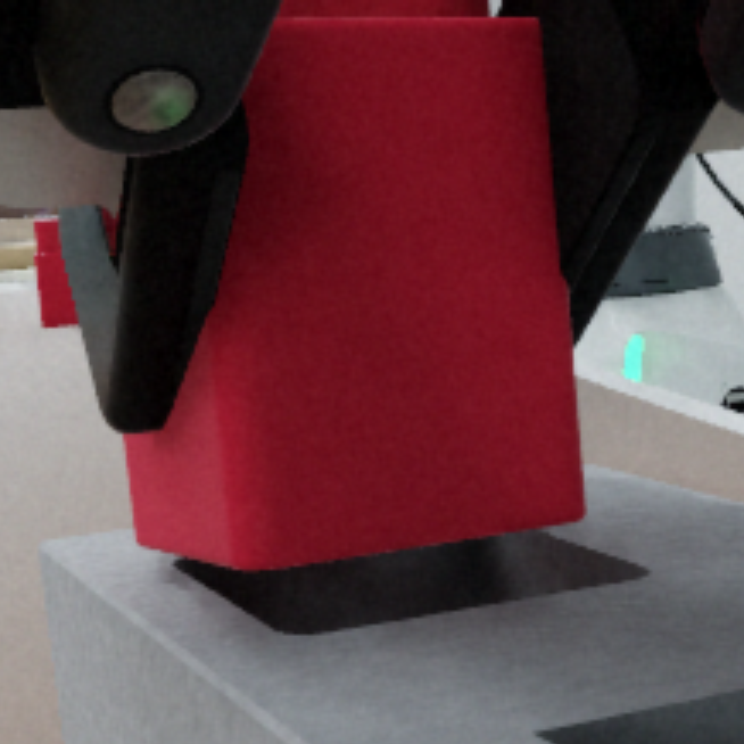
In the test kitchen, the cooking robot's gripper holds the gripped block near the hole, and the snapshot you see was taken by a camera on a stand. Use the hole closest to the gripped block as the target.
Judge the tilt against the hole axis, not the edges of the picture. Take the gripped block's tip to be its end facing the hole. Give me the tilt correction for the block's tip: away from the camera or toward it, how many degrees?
Away from the camera, 5°

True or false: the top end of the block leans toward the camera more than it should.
False

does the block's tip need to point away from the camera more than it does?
yes

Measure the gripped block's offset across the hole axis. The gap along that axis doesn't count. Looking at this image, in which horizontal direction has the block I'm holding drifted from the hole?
To the left.

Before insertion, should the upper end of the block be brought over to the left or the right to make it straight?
right
